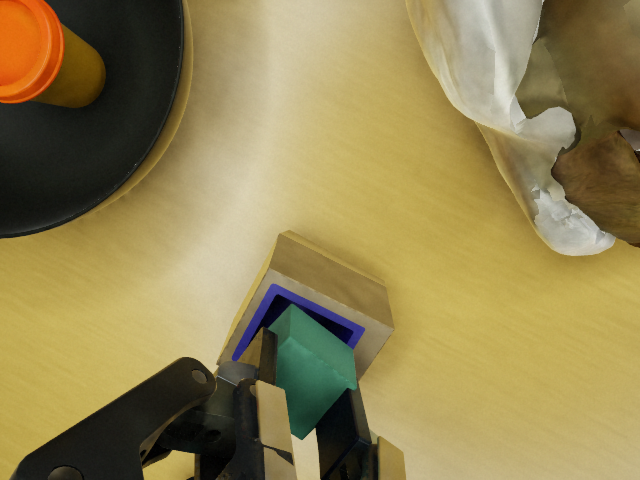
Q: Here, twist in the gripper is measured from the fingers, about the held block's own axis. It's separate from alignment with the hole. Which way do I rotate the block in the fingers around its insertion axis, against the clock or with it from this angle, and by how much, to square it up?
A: Against the clock, 8°
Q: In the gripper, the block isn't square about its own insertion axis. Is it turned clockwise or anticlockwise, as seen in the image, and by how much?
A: clockwise, 8°
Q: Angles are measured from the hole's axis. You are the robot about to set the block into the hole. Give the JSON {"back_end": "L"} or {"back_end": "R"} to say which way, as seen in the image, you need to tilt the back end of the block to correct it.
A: {"back_end": "L"}
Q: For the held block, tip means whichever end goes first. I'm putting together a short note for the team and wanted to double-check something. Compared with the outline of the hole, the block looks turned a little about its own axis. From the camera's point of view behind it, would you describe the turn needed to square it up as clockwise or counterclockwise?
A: Counterclockwise
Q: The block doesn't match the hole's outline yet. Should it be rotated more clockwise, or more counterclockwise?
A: It should be rotated more counterclockwise.
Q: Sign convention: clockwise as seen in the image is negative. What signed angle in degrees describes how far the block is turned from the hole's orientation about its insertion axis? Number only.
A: -14
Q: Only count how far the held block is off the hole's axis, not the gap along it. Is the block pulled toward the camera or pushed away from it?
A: pushed
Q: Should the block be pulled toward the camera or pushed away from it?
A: pulled
